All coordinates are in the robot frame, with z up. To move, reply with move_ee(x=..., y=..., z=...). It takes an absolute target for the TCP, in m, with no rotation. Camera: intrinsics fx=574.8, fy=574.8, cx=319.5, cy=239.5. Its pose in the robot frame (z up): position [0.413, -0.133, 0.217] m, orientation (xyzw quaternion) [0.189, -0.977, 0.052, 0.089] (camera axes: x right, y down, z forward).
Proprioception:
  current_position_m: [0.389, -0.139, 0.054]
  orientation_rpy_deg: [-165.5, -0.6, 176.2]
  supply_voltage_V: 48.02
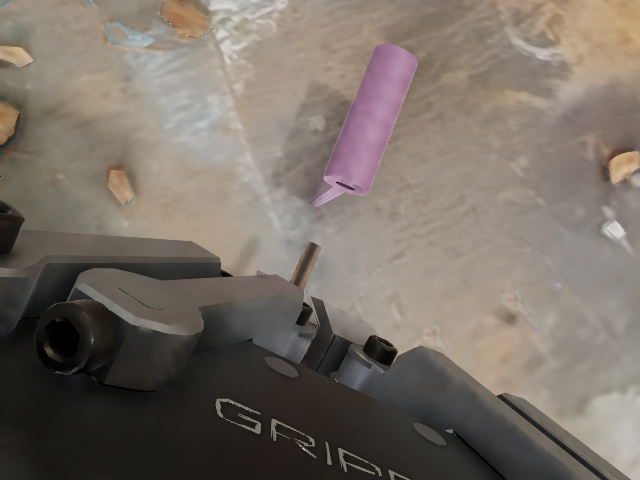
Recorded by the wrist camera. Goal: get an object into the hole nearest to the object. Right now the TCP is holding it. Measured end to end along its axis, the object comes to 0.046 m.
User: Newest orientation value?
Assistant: [-165.5, -0.6, 176.2]
